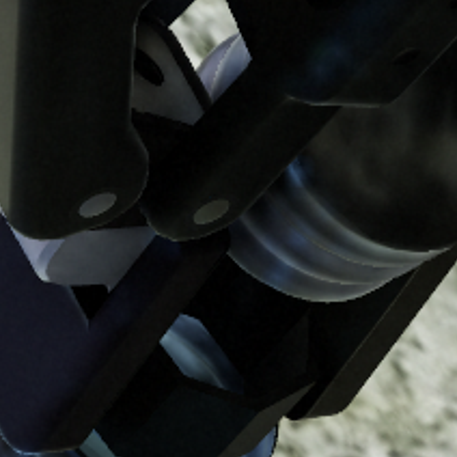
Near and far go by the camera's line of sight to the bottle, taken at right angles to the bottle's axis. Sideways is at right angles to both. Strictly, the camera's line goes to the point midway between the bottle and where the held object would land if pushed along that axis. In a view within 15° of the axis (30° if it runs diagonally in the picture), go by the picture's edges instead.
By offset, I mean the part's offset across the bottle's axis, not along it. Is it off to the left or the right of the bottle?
left

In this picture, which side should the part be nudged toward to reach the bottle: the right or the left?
It should be nudged toward the right.

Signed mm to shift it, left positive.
-4.3 mm

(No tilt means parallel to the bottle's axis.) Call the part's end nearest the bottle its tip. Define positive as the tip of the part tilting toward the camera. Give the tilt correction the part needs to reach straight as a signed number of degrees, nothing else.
7

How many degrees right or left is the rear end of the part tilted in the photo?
12° right.

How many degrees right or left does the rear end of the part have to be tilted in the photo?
12° left.
